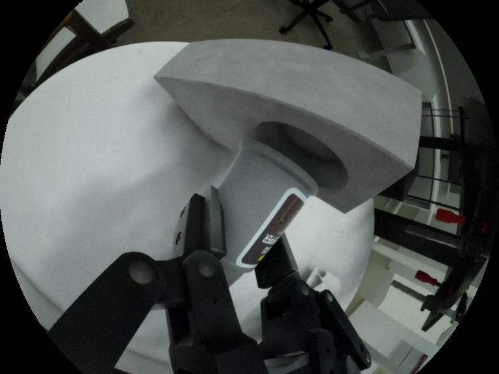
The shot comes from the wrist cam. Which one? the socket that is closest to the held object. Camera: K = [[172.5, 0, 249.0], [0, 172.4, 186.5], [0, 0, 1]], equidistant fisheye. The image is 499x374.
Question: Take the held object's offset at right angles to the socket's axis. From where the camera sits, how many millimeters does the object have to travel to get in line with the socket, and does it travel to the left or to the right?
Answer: 5.9 mm, to the right
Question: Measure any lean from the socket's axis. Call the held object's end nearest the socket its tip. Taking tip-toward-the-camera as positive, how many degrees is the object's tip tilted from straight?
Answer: 5.7 degrees
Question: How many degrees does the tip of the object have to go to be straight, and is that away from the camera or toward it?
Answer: 5.7°, away from the camera
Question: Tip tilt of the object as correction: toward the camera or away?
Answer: As correction, the tip should be tilted 5.7° away from the camera.
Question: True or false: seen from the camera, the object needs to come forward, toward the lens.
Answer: True
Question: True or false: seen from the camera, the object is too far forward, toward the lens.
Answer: False
